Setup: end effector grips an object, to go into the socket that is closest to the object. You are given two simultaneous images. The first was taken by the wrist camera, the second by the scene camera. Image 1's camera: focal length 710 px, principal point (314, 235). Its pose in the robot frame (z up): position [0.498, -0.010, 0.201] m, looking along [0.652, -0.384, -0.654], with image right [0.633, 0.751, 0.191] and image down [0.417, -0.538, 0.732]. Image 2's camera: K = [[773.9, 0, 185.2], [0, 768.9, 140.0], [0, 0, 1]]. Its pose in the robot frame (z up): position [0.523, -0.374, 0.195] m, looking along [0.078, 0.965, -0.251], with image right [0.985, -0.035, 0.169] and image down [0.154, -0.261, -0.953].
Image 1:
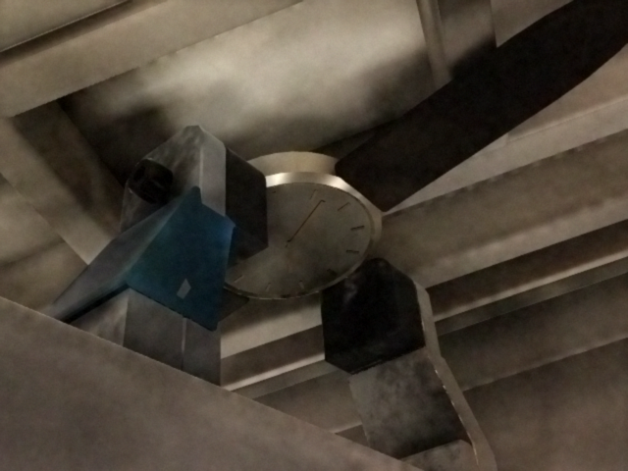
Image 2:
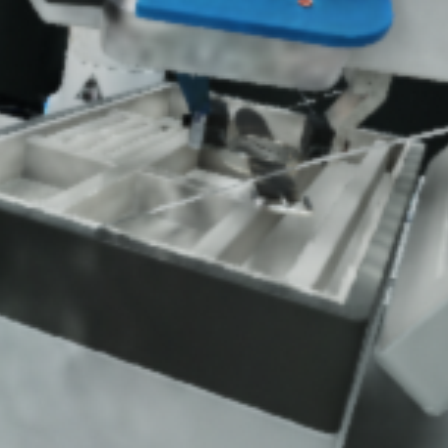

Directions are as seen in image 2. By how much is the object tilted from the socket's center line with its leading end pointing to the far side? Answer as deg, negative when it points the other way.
1
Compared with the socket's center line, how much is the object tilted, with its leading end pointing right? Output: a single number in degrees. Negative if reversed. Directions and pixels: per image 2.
1
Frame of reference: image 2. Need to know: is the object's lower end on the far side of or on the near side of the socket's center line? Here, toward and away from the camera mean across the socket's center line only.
near side
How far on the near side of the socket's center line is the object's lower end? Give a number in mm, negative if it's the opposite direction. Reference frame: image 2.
6
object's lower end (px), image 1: (283, 214)
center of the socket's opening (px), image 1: (263, 140)
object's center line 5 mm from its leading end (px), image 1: (287, 233)
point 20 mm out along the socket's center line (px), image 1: (281, 222)
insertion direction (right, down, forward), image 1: [-0.19, -0.73, 0.65]
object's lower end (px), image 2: (259, 165)
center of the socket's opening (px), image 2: (223, 160)
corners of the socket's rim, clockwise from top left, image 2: (145, 164), (201, 134), (290, 157), (250, 193)
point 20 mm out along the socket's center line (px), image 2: (231, 116)
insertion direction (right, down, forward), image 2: [-0.17, 0.95, 0.25]
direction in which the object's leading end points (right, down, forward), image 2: [-0.16, 0.95, 0.27]
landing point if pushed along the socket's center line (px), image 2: (257, 171)
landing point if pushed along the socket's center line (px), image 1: (281, 203)
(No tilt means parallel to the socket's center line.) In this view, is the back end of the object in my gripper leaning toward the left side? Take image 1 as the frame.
Yes
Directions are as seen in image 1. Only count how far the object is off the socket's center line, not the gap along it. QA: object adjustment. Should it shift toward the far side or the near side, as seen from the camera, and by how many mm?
Near side, 16 mm
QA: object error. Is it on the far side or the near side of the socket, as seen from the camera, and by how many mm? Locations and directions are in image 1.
Far side, 16 mm
